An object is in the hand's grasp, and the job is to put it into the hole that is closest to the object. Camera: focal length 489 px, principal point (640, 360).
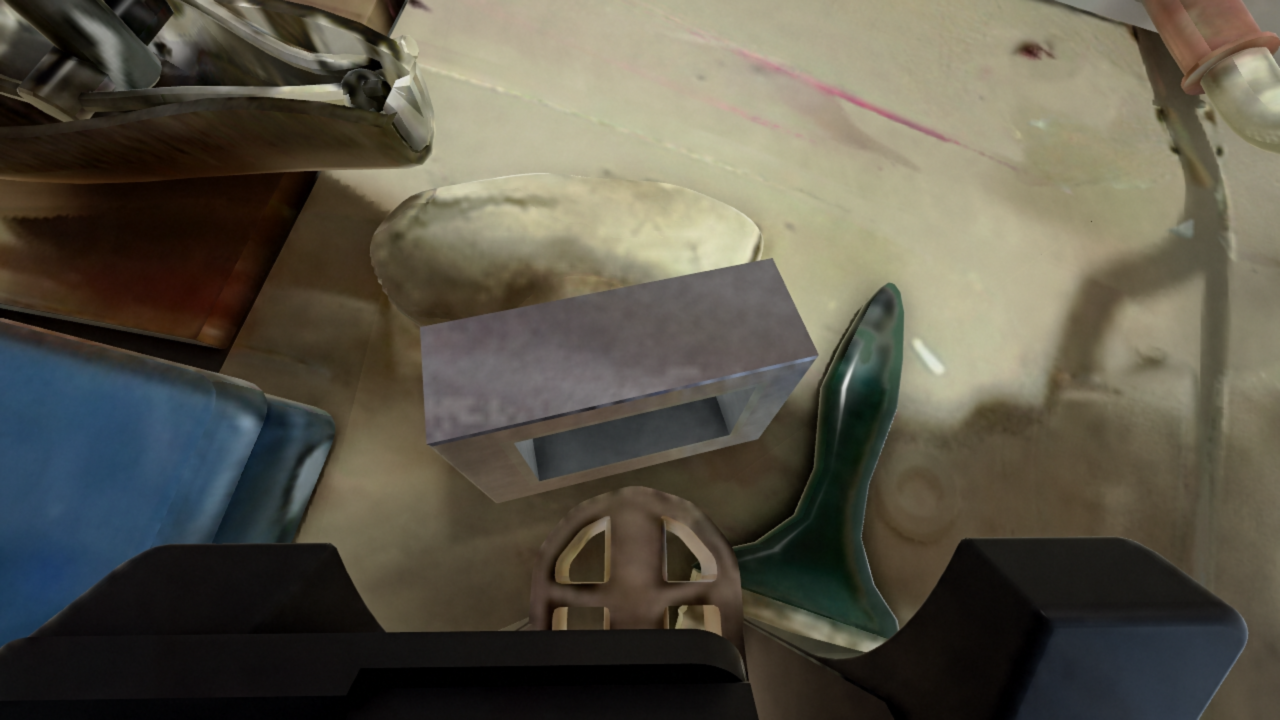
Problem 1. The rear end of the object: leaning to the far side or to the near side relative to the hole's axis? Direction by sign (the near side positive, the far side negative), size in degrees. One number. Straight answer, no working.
-2.7

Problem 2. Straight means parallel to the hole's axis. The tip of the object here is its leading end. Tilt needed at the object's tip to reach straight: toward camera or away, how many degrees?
Away, 2.7°

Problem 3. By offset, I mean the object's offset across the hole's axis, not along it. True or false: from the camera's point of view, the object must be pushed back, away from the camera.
False

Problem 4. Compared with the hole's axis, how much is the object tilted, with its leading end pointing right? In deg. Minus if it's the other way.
13.8

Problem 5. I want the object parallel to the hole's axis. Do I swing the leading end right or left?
Left

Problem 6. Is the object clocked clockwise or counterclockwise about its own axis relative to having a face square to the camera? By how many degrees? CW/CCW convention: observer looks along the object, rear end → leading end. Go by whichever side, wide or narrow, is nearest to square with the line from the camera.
Clockwise, 0.5 degrees

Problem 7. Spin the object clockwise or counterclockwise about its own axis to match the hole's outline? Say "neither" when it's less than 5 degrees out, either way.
neither
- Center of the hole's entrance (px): (637, 438)
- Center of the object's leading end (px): (635, 494)
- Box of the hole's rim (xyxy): [513, 386, 756, 481]
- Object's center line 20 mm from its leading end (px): (635, 560)
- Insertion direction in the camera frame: [-0.25, -0.86, 0.45]
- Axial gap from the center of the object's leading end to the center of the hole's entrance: 8 mm
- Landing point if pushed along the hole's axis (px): (629, 472)
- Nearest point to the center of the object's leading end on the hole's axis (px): (644, 464)
